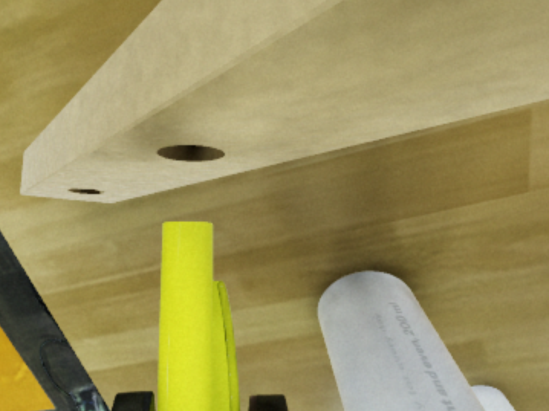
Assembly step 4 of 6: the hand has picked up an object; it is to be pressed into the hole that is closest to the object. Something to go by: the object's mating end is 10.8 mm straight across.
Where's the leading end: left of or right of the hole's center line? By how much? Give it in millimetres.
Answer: 0 mm
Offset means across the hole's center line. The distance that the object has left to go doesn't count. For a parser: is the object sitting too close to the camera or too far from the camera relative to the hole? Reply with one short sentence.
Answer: It is too far from the camera.
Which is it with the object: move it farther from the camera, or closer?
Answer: Move it closer to the camera, 5 mm.
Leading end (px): (187, 222)
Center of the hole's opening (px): (190, 153)
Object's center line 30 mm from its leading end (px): (186, 370)
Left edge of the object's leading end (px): (162, 222)
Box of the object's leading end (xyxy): [162, 221, 212, 223]
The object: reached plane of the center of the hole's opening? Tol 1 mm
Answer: No
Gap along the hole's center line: 14 mm
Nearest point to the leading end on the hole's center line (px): (188, 220)
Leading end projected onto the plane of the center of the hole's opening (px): (189, 159)
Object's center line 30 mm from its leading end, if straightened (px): (183, 370)
